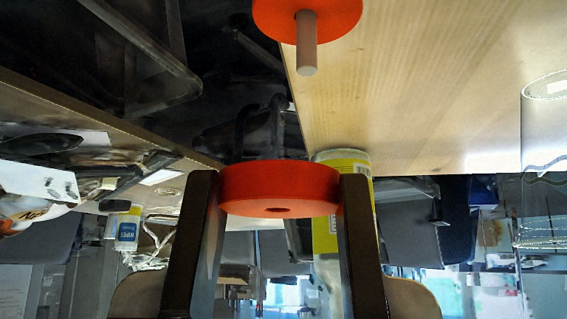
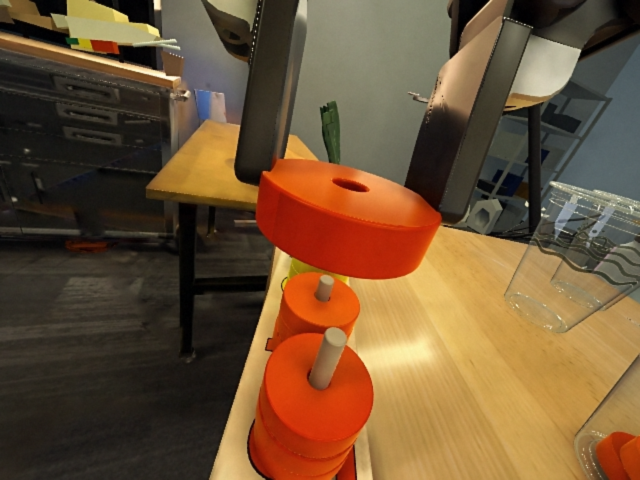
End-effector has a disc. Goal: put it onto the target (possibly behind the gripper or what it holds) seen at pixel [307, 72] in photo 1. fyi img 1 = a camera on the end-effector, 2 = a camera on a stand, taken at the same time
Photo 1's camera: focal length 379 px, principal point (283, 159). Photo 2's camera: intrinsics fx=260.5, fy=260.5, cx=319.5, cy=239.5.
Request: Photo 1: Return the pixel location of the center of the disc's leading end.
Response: (279, 176)

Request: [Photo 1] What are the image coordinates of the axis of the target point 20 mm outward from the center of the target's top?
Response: (308, 130)

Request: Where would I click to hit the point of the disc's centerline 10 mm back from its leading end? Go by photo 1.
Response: (279, 209)

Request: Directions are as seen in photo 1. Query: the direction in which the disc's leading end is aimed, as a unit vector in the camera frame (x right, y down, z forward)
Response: [0.01, -0.96, 0.29]

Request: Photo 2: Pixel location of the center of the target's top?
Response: (336, 335)

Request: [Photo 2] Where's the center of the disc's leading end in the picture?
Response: (339, 228)

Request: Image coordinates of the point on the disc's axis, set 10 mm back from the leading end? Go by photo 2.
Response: (352, 186)

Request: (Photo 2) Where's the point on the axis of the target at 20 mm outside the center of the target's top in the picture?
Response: (357, 282)

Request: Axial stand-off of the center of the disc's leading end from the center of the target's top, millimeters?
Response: 34 mm

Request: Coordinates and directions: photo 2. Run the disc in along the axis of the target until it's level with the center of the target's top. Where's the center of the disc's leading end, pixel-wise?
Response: (306, 333)

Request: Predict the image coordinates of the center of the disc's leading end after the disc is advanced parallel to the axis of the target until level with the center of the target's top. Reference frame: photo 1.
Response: (279, 74)

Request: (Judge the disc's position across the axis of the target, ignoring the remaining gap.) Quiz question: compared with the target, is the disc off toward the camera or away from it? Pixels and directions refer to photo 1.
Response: Away from it

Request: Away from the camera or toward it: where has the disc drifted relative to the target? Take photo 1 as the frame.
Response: Away from it

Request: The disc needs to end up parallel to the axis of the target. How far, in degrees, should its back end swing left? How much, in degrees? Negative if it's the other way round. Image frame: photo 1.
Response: 0
